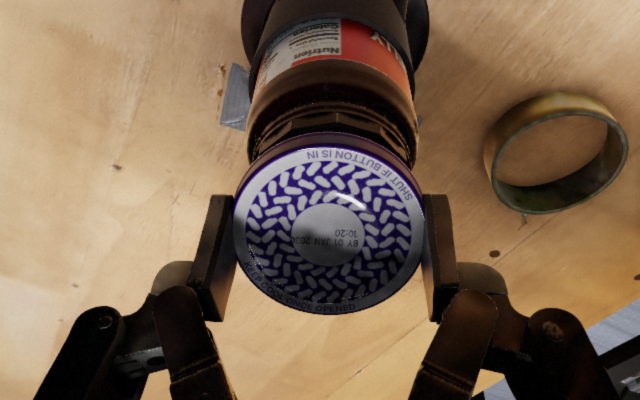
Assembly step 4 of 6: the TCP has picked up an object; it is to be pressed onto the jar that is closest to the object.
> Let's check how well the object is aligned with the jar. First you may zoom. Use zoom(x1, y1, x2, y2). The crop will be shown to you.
zoom(140, 30, 440, 330)
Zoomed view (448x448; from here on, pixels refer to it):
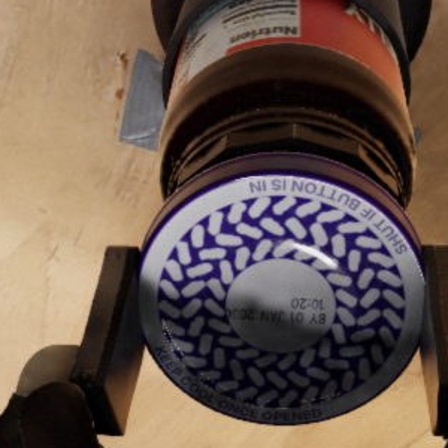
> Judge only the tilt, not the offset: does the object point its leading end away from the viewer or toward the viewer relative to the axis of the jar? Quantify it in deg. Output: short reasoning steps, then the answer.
If it were straight, the object would be seen about 45° from end-on
It's seen about 29° from end-on
Its back end leans 45 - 29 = 16° toward the viewer, so its leading end points away from the viewer
So: 16 degrees away
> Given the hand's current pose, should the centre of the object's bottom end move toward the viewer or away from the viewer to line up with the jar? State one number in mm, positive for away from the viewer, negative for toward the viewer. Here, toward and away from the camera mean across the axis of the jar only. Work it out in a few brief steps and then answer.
Leading end at (281, 288), jar at (285, 238)
Gap along the axis ≈ 18.3 mm
Pushed straight on, it lands at (282, 236)
Its miss has a component of 2.4 px toward the viewer
Scale that way ≈ 3.05 px/mm
Offset = 2.4 / 3.05 = 0.8 mm
So: 0.8
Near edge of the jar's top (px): (286, 137)
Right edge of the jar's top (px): (405, 240)
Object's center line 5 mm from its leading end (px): (281, 299)
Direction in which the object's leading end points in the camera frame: [0.04, -0.45, 0.89]
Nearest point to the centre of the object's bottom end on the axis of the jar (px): (284, 291)
